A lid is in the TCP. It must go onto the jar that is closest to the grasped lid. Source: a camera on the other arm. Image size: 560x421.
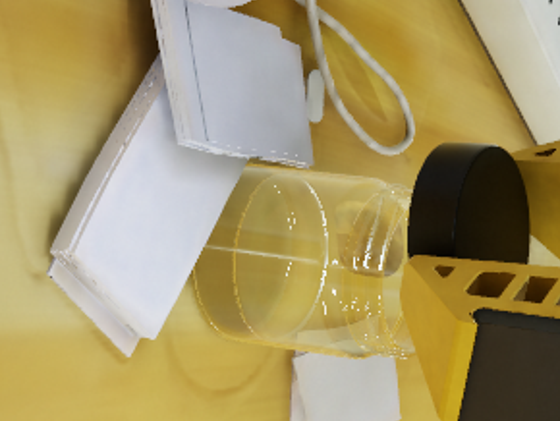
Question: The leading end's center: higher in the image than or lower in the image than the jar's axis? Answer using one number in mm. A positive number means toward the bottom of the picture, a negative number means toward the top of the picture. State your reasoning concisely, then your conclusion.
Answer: Leading end at (447, 236), jar at (418, 276)
Gap along the axis ≈ 7.6 mm
Pushed straight on, it lands at (421, 233)
Its miss has a component of 42.9 px toward the top of the picture
Scale that way ≈ 3.74 px/mm
Offset = 42.9 / 3.74 = 11.5 mm
So: -11.5

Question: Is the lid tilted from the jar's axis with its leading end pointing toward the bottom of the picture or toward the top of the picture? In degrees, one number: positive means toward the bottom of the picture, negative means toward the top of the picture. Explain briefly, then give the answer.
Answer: Leading end at (447, 236)
10 mm back along its center line: (482, 239)
If it were straight, that would be at (482, 241)
The difference has a component of 1.7 px toward the top of the picture
At about 3.81 px/mm, that's 1.7 / 3.81 = 0.4 mm
Its rear end leans asin(0.4 / 10) = 2° that way, so its leading end points toward the bottom of the picture
So: 2

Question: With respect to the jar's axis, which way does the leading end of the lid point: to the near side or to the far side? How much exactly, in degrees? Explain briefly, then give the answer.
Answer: Leading end at (447, 236)
10 mm back along its center line: (482, 239)
If it were straight, that would be at (482, 241)
The difference has a component of 0.6 px to the near side
At about 1.49 px/mm, that's 0.6 / 1.49 = 0.4 mm
Its rear end leans asin(0.4 / 10) = 2° that way, so its leading end points to the far side
So: far side, 2°

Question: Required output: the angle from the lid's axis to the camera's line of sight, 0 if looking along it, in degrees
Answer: 63°
